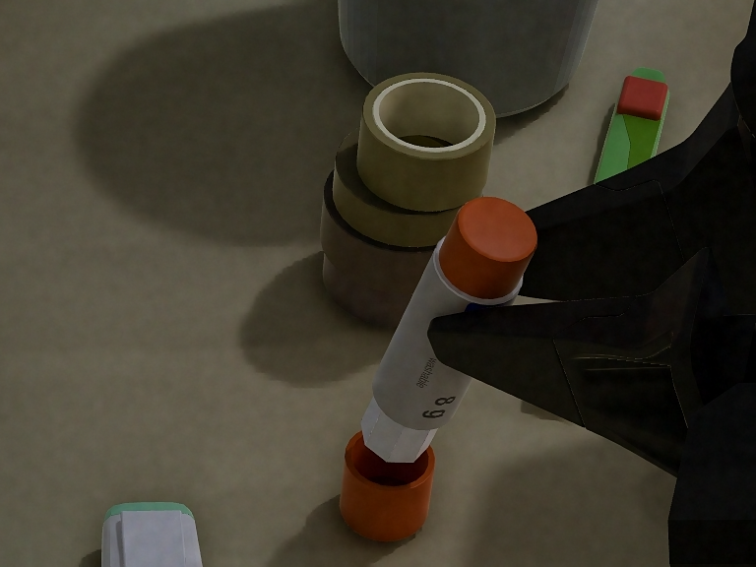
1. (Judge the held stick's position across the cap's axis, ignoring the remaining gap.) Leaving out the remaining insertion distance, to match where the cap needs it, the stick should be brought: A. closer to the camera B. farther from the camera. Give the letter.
A

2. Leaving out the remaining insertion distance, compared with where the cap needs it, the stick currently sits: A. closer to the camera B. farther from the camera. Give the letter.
B

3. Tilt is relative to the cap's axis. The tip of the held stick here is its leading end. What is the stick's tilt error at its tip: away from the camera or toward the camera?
The tip is off by 6° away from the camera.

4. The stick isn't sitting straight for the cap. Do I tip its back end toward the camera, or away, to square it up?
Away

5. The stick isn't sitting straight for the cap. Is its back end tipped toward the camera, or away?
Toward

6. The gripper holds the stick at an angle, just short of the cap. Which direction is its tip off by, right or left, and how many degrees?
Left, 12 degrees
